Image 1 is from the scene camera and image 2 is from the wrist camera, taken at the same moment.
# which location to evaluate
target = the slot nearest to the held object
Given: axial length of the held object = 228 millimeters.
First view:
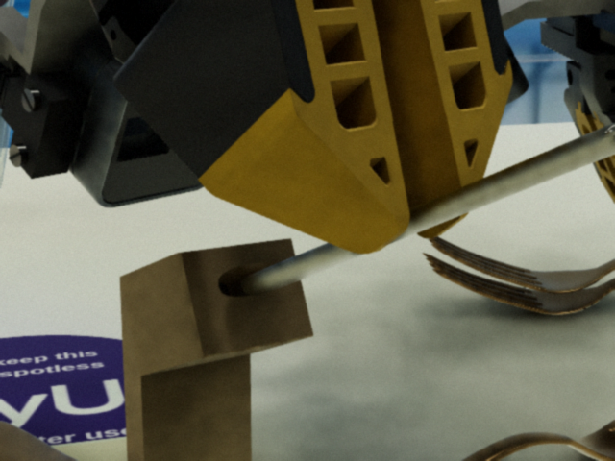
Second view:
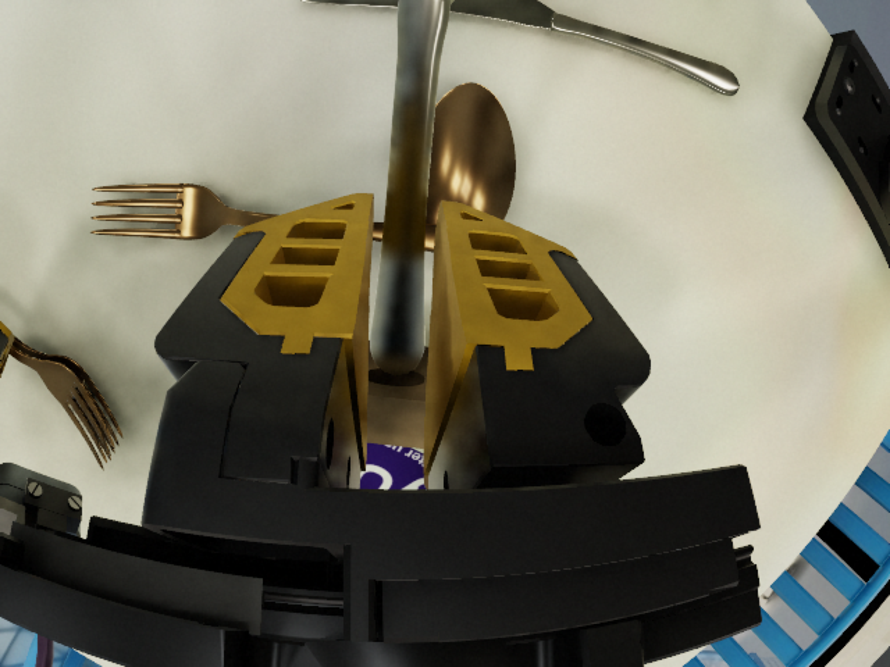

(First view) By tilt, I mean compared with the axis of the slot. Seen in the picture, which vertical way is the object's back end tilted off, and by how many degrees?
Up, 2°
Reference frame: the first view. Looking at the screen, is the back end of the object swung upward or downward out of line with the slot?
upward
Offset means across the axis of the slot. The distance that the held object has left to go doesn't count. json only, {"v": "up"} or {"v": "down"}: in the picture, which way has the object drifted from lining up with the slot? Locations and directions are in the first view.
{"v": "down"}
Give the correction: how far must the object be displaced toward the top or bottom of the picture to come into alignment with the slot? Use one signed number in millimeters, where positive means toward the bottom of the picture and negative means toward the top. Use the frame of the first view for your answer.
-1.8 mm
